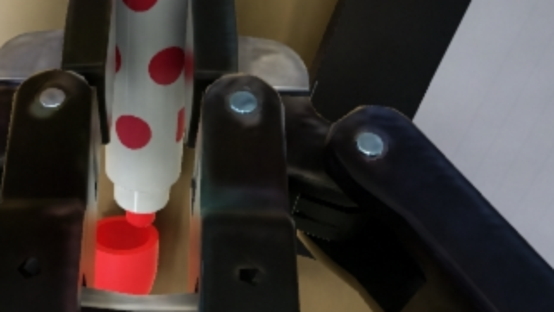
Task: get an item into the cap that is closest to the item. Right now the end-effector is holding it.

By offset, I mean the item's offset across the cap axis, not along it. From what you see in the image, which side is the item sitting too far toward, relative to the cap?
The right
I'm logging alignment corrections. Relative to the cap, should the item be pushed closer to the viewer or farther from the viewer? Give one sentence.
It should be pushed closer to the viewer.
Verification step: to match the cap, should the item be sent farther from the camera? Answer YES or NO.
NO
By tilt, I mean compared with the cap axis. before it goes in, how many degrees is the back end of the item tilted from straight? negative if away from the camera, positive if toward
+10°
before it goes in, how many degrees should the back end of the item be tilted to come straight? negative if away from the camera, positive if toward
-10°
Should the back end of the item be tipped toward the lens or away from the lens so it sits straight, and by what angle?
Away from the lens, 10°
